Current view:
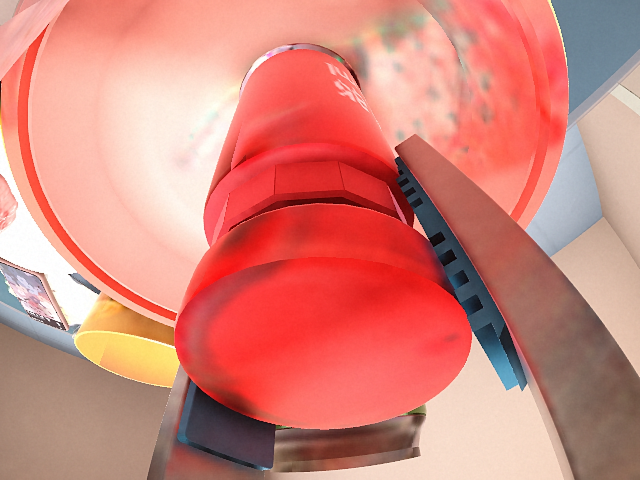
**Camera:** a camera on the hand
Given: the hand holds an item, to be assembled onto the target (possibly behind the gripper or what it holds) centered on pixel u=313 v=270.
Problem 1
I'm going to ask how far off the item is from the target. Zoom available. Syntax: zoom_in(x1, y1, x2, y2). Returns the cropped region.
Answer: zoom_in(140, 120, 500, 480)
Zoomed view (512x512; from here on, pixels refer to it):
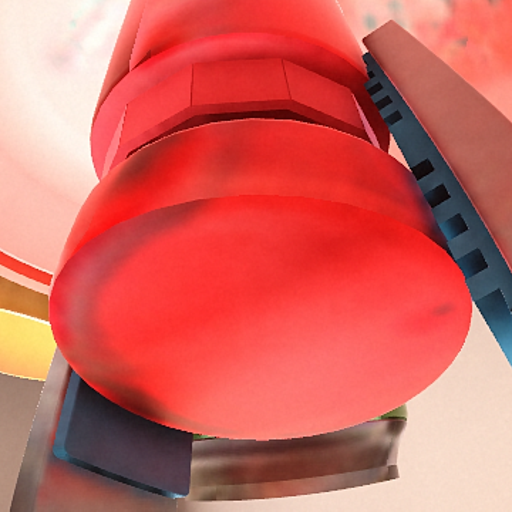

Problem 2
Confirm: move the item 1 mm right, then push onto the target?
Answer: Not yet. That move goes the wrong way. Swing the item's back end 4 degrees right and 14 degrees away from the camera, pivoting on its leading end. Shift the item 1 mm left. Then push it straight on.

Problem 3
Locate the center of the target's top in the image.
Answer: [246, 213]

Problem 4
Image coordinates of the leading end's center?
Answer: [260, 285]

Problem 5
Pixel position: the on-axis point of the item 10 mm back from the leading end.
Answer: [260, 352]

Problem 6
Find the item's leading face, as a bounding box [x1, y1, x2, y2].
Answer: [75, 113, 445, 377]

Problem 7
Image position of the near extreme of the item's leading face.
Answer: [251, 113]

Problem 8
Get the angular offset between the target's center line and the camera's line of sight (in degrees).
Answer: 54

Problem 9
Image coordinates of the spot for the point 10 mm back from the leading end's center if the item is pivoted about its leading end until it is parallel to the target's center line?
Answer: [267, 361]

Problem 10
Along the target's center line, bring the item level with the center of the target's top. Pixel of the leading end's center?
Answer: [253, 212]
